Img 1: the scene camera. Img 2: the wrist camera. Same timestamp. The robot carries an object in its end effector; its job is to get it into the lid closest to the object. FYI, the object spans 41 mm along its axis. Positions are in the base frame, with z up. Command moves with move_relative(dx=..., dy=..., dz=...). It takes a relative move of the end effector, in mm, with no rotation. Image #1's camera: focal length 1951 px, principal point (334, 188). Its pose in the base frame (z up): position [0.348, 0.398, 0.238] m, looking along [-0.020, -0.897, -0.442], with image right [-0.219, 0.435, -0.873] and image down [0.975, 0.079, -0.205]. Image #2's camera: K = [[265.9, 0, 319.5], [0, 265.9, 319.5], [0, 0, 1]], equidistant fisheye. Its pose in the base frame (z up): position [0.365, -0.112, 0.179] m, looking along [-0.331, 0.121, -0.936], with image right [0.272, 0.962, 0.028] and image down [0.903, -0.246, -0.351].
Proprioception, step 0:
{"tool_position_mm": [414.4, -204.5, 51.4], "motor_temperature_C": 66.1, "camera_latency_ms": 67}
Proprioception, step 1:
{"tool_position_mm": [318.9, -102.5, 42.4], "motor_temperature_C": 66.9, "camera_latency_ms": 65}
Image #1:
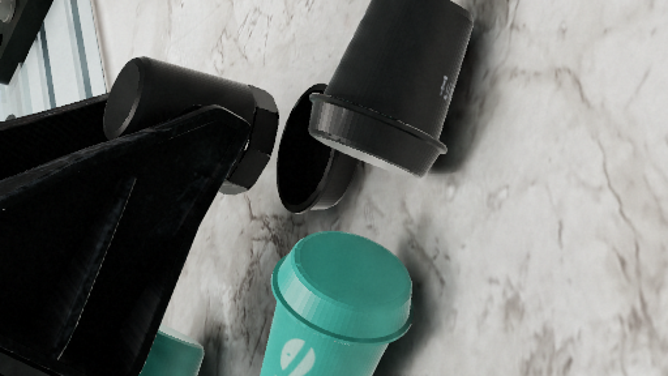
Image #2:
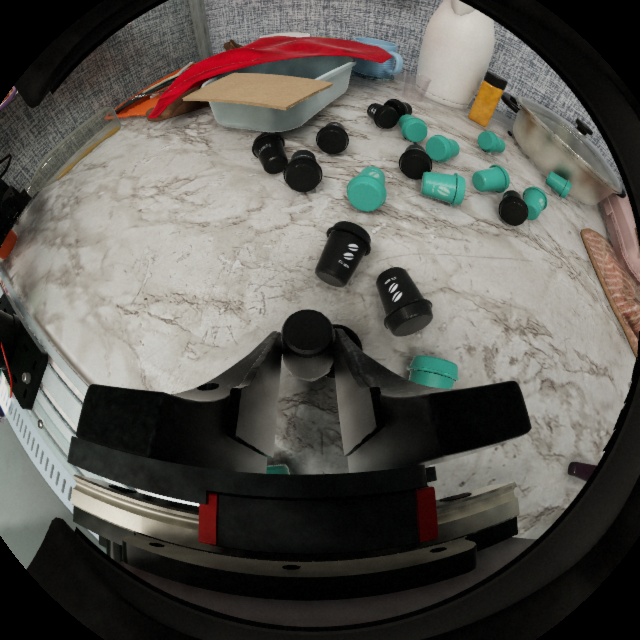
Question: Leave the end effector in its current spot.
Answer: move_relative(dx=0.0, dy=0.0, dz=0.0)

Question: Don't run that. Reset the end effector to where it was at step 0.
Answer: move_relative(dx=95.5, dy=-102.0, dz=9.0)

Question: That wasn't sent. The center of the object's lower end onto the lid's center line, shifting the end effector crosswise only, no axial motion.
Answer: move_relative(dx=-2.0, dy=18.4, dz=0.0)
